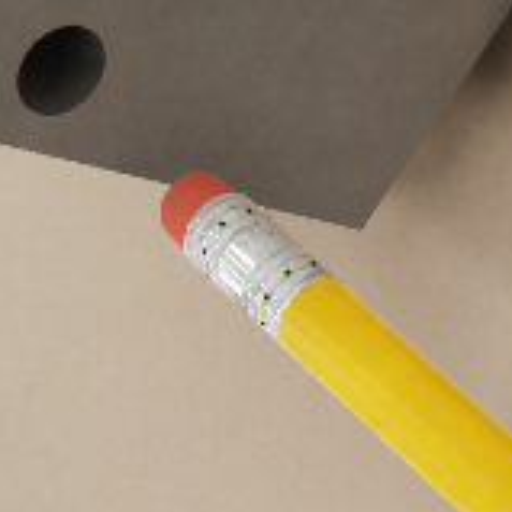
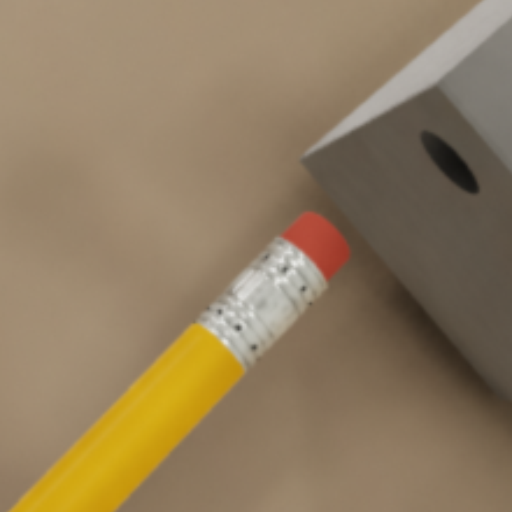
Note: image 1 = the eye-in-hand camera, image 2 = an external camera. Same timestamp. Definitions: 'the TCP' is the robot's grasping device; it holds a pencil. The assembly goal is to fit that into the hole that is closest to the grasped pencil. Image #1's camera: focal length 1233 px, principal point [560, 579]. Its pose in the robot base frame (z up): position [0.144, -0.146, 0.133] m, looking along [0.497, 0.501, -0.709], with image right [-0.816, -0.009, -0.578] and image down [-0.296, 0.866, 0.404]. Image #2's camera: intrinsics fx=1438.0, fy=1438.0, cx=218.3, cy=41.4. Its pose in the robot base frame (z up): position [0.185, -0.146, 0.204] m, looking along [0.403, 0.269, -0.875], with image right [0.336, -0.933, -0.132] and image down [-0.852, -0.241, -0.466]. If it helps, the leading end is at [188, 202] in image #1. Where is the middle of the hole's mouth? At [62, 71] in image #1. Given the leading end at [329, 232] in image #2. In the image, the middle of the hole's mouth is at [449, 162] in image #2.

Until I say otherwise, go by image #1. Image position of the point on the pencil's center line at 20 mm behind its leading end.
[338, 338]
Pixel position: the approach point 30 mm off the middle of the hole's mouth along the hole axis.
[300, 302]
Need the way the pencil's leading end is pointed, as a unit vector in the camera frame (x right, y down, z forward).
[-0.70, -0.65, 0.30]
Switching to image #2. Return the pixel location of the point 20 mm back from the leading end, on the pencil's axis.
[195, 371]
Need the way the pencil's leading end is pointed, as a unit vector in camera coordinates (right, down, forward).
[0.69, -0.65, 0.32]
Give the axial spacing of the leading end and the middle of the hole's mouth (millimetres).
13
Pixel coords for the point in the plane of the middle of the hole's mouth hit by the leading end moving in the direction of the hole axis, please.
[422, 150]
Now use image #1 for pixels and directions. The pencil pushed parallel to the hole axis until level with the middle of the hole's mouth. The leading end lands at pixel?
[89, 106]
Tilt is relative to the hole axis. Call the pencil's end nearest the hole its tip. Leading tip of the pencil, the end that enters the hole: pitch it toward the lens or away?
Toward the lens
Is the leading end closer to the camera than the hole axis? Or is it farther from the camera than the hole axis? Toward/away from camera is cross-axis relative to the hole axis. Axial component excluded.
Farther
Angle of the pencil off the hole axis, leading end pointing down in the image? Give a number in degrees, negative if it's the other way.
+1
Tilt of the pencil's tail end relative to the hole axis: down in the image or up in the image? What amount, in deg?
1° up
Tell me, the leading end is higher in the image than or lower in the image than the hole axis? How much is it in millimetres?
1 mm lower
